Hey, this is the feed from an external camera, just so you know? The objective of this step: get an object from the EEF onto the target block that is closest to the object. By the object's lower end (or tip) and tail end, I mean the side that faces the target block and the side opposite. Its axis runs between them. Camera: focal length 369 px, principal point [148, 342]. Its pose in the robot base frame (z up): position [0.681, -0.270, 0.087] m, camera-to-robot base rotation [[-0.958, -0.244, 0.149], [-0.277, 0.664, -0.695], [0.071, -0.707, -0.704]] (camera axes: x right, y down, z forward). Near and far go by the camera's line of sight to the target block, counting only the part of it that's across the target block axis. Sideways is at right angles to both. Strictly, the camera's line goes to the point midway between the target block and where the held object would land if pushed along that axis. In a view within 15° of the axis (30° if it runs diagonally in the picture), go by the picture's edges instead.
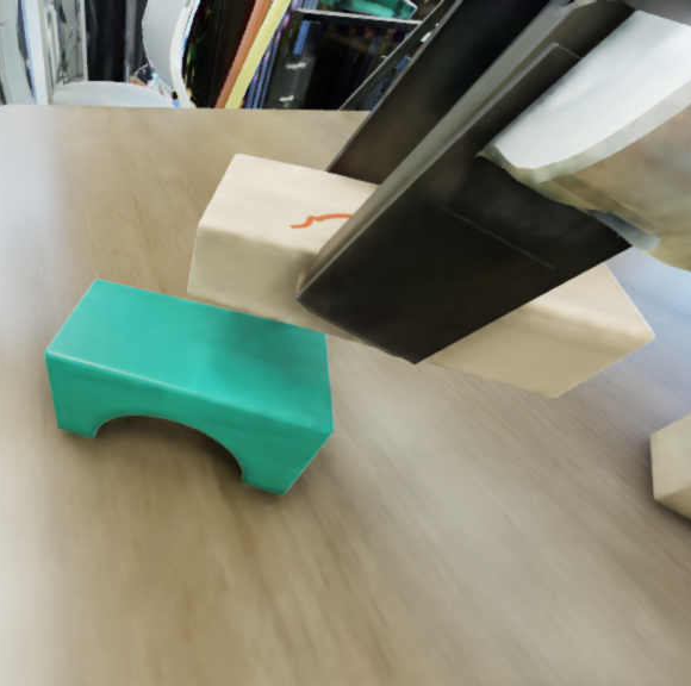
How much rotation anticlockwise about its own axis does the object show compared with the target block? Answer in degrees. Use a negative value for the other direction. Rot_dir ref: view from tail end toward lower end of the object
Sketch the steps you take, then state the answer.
Across its lower end, its midline runs from [205, 252] to [529, 338]
Matched to the target block, that would run from [202, 258] to [525, 329]
So it's rolled about 4° clockwise
So: -4

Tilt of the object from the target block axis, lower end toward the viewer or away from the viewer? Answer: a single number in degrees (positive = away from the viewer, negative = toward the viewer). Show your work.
Lower end at [354, 292]
10 mm back along its center line: [381, 249]
If it were straight, that would be at [380, 246]
The difference has a component of 2.3 px toward the viewer
At about 2.53 px/mm, that's 2.3 / 2.53 = 0.9 mm
Its tail end leans asin(0.9 / 10) = 5° that way, so its lower end points away from the viewer
So: 5

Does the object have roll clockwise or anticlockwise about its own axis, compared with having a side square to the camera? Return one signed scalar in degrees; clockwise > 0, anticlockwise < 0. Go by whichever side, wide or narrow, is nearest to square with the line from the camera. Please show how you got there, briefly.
Across its lower end, its midline runs from [205, 252] to [529, 338]
Square to the camera, that would run from [221, 231] to [534, 374]
So it's rolled about 18° anticlockwise
So: -18

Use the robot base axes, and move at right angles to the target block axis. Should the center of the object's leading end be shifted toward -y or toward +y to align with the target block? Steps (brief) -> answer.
Move to the right ≈ -26.2 mm, along [-0.98, 0.17, 0.00]
Move away from the viewer ≈ -11.6 mm, along [-0.17, -0.98, 0.00]
y: -26.2 × 0.17 + -11.6 × -0.98 = 6.9 mm
So: +y

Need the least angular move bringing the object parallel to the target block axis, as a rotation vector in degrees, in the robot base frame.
[5, 0, 0]

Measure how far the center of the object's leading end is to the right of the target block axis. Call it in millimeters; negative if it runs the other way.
26.2

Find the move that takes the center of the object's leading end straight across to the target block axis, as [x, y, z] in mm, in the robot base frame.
[27.8, 6.9, 0.0]

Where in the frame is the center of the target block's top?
[194, 340]

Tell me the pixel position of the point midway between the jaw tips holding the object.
[349, 263]

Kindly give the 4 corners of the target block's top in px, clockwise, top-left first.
[94, 275], [327, 329], [337, 434], [39, 353]

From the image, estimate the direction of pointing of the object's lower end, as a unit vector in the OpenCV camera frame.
[-0.05, 0.64, 0.77]

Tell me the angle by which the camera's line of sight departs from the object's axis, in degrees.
56 deg

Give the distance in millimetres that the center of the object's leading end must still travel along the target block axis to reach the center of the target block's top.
16.5 mm

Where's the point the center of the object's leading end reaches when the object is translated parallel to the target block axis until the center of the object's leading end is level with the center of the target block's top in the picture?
[320, 350]
